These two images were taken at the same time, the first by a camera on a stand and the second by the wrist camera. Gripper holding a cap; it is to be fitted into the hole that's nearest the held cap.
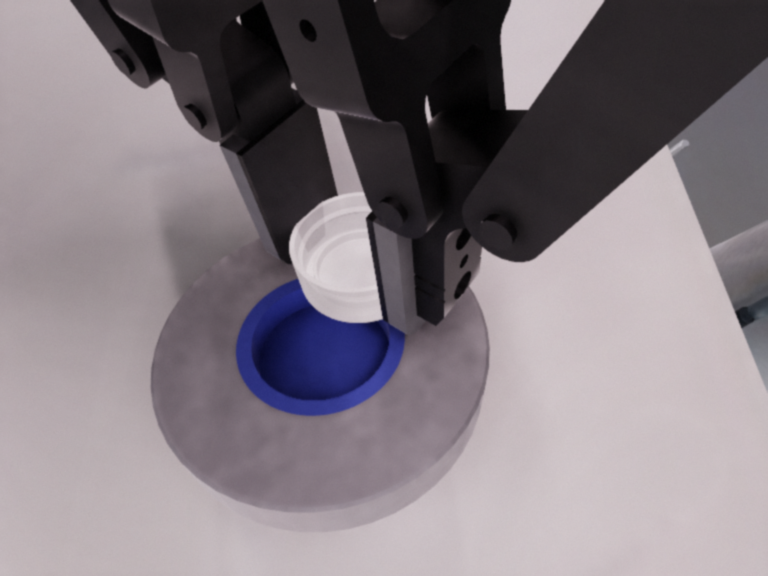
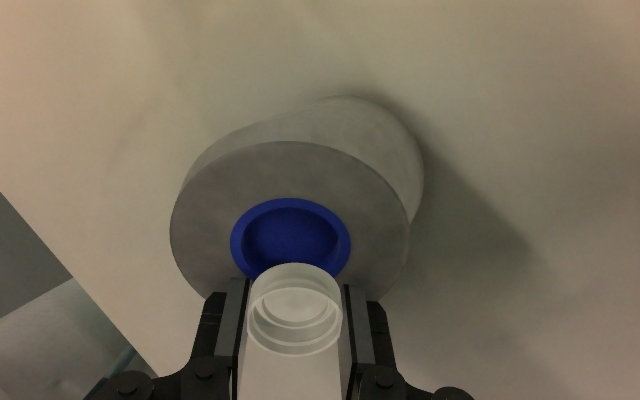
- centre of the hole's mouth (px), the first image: x=320, y=337
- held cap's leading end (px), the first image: x=362, y=273
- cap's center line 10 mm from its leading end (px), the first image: x=358, y=246
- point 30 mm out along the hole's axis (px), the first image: x=299, y=250
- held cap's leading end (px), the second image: x=295, y=296
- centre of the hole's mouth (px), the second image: x=290, y=247
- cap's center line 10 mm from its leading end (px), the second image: x=294, y=317
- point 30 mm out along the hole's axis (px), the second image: x=286, y=315
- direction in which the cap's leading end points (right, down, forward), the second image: [-0.02, -0.55, 0.83]
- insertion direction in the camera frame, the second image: [0.00, -0.57, 0.82]
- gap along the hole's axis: 2 mm
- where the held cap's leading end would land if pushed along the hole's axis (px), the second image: x=295, y=292
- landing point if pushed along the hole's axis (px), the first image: x=363, y=278
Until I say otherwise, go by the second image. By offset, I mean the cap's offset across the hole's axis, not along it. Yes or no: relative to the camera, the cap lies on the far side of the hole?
Yes
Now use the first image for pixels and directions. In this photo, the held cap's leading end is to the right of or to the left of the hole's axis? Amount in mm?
13 mm right
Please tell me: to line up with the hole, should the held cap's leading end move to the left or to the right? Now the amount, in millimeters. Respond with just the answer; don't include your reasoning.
13 mm left
